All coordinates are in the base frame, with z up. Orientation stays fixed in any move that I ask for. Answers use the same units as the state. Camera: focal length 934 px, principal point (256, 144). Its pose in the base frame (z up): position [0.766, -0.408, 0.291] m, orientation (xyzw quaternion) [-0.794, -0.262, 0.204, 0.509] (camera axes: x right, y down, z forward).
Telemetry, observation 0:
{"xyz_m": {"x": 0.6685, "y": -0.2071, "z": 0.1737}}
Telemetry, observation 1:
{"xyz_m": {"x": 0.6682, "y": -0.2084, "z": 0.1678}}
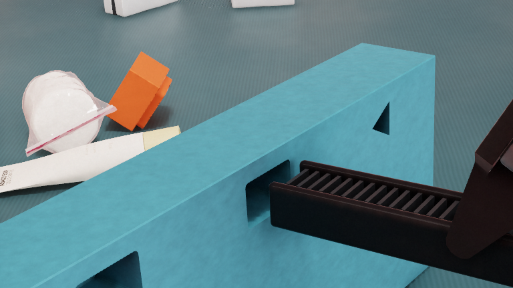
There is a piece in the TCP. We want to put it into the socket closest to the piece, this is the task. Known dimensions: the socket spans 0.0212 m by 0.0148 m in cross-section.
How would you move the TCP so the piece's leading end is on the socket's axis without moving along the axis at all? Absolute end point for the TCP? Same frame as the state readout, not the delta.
{"x": 0.6682, "y": -0.2114, "z": 0.1675}

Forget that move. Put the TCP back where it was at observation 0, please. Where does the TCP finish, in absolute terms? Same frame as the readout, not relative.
{"x": 0.6685, "y": -0.2071, "z": 0.1737}
